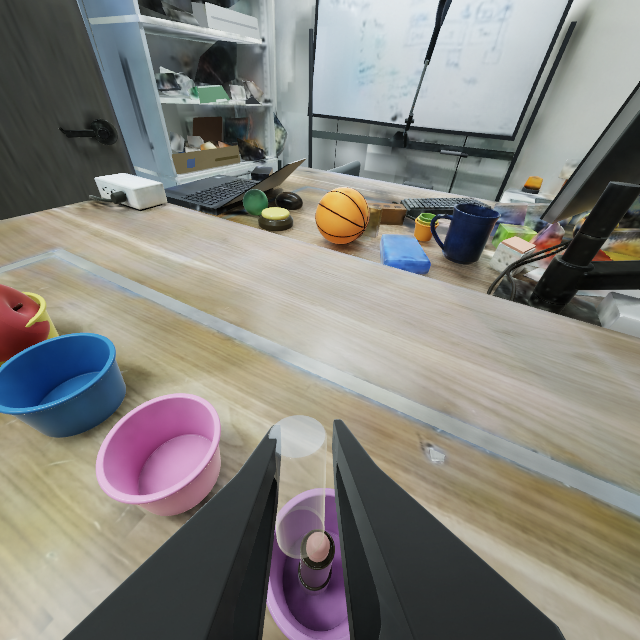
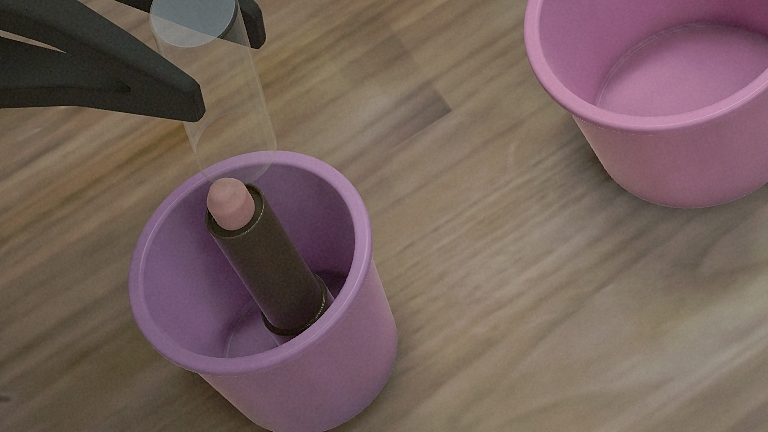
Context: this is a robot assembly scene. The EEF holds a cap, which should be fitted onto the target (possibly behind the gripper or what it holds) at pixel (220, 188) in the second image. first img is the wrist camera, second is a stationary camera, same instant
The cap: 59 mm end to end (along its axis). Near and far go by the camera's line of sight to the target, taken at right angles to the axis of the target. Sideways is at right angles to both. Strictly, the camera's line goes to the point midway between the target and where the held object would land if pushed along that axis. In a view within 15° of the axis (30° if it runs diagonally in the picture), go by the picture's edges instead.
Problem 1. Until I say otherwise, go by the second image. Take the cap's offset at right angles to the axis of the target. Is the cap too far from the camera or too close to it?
Too far from the camera, by 2.0 mm.
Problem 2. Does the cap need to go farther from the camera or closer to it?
Closer to the camera, by 2.0 mm.
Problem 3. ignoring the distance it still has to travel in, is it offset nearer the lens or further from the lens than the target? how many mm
further from the lens, 2.0 mm
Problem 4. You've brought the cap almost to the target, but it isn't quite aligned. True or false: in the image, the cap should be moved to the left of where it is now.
True
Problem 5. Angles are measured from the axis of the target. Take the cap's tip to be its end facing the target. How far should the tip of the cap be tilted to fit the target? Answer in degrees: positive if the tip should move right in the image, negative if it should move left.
+7°
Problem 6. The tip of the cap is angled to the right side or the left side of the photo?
It is angled to the left side.
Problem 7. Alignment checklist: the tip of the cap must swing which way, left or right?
right
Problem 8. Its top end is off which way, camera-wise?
Toward the camera.
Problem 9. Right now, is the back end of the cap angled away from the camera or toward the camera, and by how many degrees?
Toward the camera, 11 degrees
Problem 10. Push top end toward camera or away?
away
